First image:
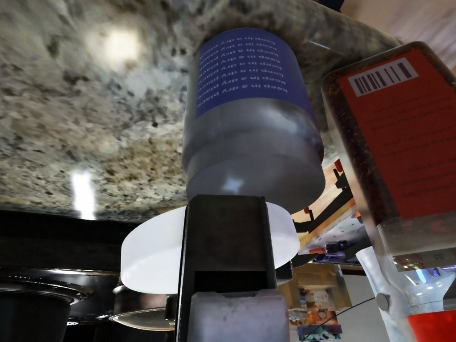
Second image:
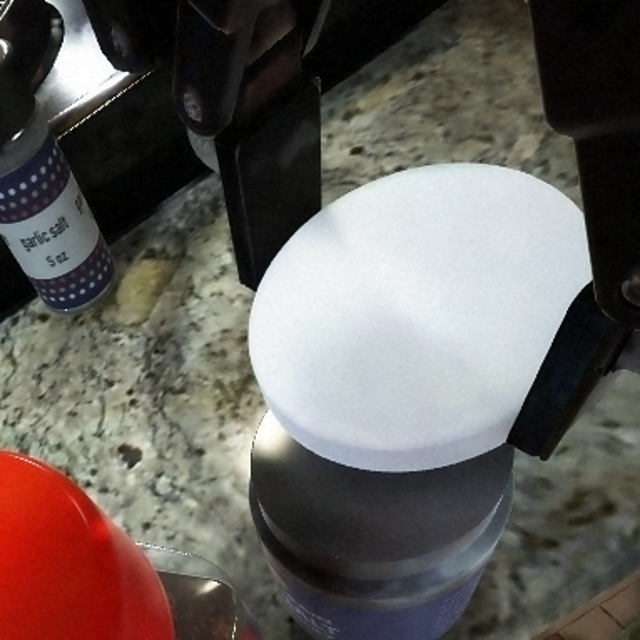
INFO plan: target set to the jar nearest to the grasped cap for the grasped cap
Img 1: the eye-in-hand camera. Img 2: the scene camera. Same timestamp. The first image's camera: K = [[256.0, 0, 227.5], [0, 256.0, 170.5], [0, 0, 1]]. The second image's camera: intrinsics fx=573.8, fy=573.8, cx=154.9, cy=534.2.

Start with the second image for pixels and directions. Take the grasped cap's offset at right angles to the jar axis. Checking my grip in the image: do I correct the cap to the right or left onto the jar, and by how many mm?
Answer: Left, 6 mm
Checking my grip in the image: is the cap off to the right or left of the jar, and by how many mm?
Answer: Right, 6 mm
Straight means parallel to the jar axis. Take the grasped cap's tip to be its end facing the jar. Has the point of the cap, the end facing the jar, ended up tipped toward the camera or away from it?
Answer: Away from it
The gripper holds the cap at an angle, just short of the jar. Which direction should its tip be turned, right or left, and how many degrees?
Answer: Left, 3 degrees
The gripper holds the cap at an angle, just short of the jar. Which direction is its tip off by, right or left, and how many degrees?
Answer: Right, 3 degrees
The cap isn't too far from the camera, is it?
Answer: Yes, it is.
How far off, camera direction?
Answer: 18 mm too far from the camera.
